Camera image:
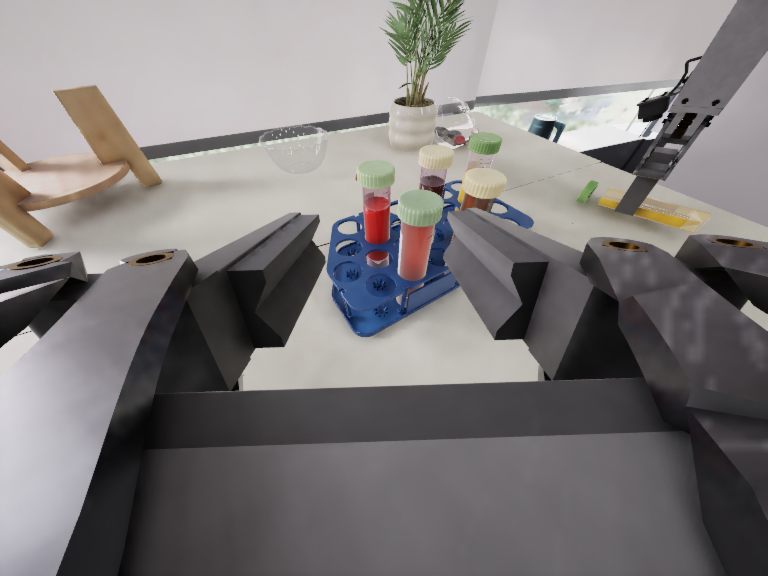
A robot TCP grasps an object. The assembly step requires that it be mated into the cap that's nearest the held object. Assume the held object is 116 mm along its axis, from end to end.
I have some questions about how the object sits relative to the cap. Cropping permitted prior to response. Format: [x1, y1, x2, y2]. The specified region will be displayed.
[540, 150, 660, 270]
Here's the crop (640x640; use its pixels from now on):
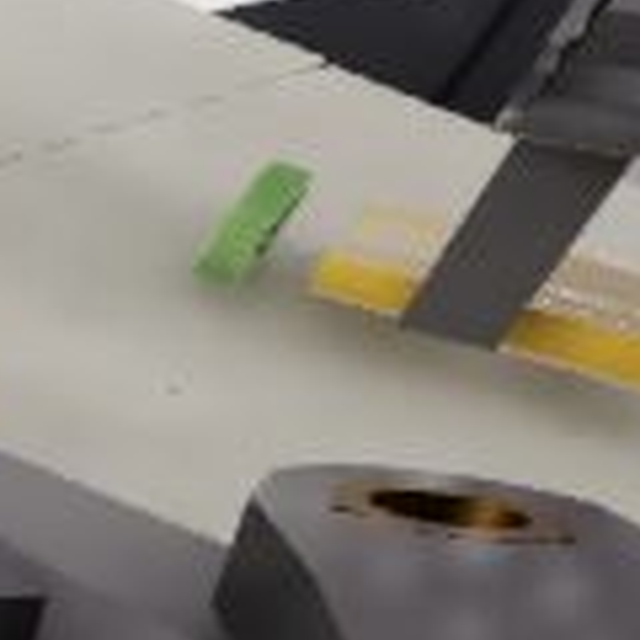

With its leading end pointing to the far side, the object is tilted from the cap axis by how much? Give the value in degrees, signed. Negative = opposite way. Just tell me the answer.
1

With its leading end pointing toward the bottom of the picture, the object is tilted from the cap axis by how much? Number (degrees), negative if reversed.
4

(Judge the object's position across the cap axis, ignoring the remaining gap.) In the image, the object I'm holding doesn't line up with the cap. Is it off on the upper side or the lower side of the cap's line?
upper

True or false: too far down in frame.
False
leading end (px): [337, 243]
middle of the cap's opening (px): [273, 231]
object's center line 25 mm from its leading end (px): [437, 271]
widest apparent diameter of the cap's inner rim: 116 px
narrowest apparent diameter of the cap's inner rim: 7 px
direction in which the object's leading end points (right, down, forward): [-0.70, -0.51, 0.50]
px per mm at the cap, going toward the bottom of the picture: 4.1
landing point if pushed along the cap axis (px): [279, 223]
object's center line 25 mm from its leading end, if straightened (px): [432, 278]
